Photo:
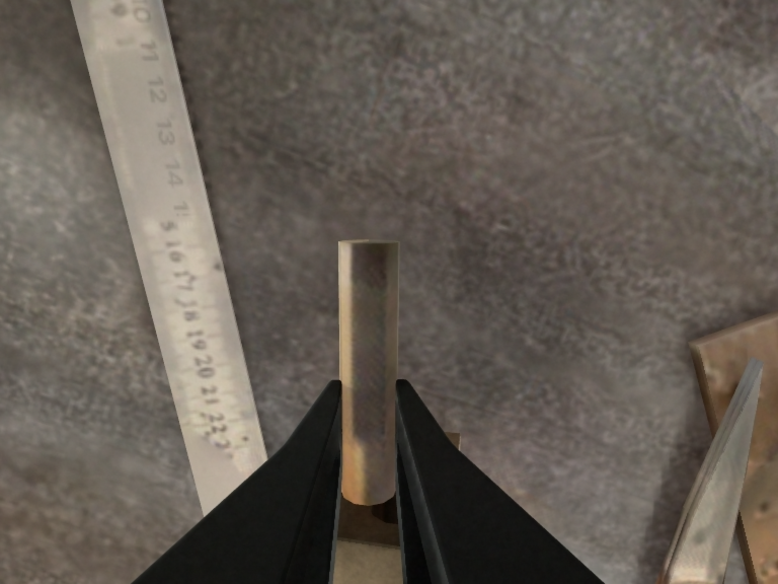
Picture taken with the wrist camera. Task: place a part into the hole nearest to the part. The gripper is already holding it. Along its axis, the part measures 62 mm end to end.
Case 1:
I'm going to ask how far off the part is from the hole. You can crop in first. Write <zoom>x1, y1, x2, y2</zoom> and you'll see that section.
<zoom>210, 304, 490, 584</zoom>
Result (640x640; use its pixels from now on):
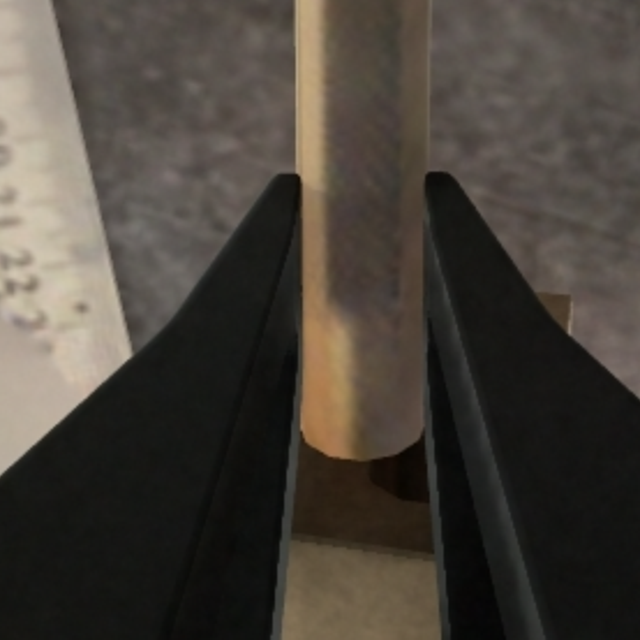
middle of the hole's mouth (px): (435, 456)
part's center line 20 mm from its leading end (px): (361, 251)
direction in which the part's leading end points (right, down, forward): [0.00, 0.98, 0.18]
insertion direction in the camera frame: [0.00, 0.98, 0.18]
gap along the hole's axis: 5 mm
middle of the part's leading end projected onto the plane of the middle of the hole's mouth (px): (363, 463)
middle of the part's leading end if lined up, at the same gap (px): (435, 416)
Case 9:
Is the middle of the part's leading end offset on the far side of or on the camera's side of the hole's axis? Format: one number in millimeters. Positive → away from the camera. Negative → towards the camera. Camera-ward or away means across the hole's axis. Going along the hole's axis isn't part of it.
-1
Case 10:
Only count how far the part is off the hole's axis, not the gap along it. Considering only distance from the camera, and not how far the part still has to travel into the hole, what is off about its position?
It is too close to the camera
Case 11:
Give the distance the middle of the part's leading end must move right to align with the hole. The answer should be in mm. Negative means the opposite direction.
8
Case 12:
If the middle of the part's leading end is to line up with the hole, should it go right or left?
right
